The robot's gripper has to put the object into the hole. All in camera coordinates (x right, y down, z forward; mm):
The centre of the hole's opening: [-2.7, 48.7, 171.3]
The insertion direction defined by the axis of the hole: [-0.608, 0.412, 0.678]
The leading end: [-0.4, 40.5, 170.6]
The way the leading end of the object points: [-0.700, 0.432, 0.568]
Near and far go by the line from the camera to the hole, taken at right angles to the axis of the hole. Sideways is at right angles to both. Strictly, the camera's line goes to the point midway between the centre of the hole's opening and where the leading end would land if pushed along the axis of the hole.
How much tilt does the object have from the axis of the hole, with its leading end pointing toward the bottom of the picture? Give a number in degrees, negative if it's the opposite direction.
1
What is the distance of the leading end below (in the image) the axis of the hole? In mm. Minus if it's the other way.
-6.4
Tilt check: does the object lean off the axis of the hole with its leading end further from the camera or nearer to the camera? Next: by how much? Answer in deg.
Nearer, 8 degrees
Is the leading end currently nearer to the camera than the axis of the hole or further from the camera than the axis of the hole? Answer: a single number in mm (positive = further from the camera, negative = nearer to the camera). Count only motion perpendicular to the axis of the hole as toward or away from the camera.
1.9
